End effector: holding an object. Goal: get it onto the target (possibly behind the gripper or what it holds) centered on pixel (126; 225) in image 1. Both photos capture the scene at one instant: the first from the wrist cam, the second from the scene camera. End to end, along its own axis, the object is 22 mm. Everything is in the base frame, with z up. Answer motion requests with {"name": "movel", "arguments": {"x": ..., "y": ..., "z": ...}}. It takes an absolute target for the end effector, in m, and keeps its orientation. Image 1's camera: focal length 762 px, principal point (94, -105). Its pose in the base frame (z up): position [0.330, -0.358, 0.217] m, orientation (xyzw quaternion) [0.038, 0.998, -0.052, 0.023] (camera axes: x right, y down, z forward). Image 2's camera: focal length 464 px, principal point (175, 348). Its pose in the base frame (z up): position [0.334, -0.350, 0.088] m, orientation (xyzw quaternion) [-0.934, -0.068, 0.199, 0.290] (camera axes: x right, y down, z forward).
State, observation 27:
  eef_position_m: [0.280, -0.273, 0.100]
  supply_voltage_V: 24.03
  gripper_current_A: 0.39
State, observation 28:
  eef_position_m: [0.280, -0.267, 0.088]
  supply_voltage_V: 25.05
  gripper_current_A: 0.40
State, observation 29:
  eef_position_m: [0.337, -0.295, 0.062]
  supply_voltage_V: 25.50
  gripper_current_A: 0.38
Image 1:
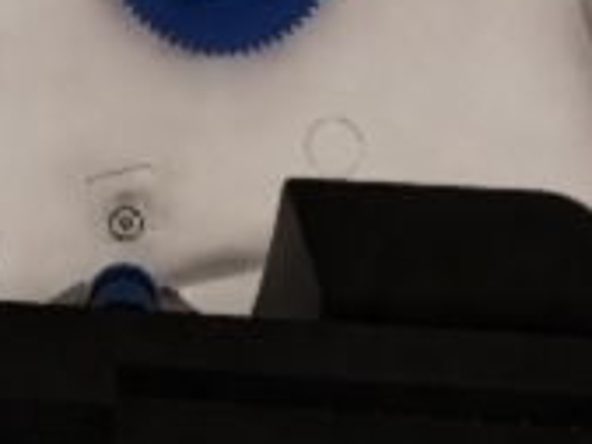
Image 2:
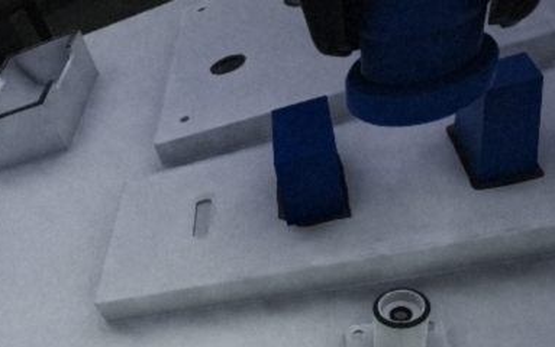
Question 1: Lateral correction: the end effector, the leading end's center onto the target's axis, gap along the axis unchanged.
{"name": "movel", "arguments": {"x": 0.336, "y": -0.299, "z": 0.062}}
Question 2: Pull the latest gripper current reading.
0.38 A
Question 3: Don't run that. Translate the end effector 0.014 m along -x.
{"name": "movel", "arguments": {"x": 0.323, "y": -0.295, "z": 0.062}}
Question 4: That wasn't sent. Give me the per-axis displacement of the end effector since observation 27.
[0.057, -0.022, -0.038]
